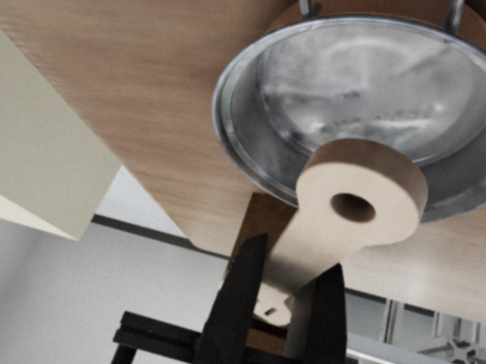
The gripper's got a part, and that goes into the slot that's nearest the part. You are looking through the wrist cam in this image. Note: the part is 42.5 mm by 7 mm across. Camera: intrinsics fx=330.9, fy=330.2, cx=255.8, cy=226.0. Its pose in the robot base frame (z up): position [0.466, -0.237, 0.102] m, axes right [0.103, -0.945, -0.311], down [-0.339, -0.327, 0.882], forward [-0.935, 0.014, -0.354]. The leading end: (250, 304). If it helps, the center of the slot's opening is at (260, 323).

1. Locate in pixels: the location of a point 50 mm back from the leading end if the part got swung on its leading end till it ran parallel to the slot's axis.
(259, 291)
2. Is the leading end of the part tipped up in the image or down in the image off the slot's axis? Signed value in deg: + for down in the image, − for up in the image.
2
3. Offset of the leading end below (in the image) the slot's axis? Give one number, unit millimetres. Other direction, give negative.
-10.9
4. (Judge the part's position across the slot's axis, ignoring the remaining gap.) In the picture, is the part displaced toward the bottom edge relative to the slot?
No
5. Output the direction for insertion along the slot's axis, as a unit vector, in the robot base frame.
[-1.00, 0.00, 0.00]
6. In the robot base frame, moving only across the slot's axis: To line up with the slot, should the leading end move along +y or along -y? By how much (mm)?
-y, 10.0 mm
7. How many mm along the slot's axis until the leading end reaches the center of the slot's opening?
Hard to tell from nearly end-on: roughly 0 to 10 mm. A look from the side would settle it.
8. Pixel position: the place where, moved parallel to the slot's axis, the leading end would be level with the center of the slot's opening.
(249, 305)
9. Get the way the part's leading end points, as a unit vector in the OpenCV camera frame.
[-0.17, 0.37, 0.91]
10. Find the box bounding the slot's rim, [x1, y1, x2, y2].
[224, 305, 297, 342]
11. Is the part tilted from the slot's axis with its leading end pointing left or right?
Left
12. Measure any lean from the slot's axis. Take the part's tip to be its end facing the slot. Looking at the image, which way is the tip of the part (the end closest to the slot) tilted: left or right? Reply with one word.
left
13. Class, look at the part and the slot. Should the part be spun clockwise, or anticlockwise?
anticlockwise
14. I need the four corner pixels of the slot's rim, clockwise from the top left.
(228, 305), (297, 328), (293, 342), (224, 319)
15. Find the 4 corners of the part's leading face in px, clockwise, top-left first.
(226, 284), (279, 314), (274, 324), (220, 294)
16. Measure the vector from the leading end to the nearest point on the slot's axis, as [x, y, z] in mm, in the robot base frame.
[0.0, -10.0, 8.2]
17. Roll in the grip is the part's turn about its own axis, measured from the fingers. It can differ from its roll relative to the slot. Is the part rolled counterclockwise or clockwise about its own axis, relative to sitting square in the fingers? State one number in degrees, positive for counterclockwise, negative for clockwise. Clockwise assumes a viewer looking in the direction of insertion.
-13
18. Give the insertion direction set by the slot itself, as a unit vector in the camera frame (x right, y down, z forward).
[-0.10, 0.34, 0.94]
